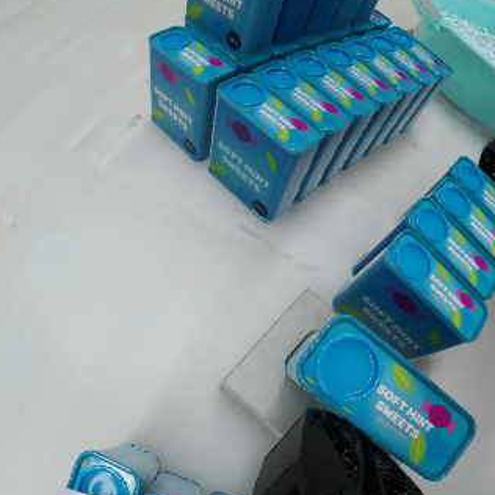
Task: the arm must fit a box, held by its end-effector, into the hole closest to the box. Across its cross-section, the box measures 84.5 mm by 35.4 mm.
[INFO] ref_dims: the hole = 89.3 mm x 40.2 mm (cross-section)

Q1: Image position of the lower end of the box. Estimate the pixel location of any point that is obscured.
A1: (345,389)

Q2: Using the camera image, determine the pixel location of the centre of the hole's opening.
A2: (345,387)

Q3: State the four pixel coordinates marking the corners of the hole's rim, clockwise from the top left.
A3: (315,323), (404,405), (374,449), (279,366)

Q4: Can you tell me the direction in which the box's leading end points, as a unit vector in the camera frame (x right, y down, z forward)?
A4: [-0.10, 0.10, 0.99]

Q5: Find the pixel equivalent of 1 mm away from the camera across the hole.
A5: 1.3

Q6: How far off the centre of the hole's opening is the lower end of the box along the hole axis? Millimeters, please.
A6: Hard to tell at this size: about 0 to 21 mm. A closer look would help.

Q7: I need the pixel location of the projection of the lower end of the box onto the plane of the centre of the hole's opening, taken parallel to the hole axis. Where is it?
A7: (340,390)

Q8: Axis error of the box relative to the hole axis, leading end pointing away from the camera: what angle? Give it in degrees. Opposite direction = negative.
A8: 12

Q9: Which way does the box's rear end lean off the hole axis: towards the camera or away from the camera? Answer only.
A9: Towards

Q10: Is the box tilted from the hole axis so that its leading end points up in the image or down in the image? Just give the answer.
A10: Up

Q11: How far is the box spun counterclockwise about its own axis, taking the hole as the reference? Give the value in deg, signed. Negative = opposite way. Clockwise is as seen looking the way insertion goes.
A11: 3

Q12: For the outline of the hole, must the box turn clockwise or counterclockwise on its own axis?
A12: Clockwise

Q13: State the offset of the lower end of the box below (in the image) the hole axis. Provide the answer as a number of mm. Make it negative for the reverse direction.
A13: 2

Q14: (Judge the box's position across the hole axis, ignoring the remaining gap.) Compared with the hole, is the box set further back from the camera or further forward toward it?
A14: Further forward
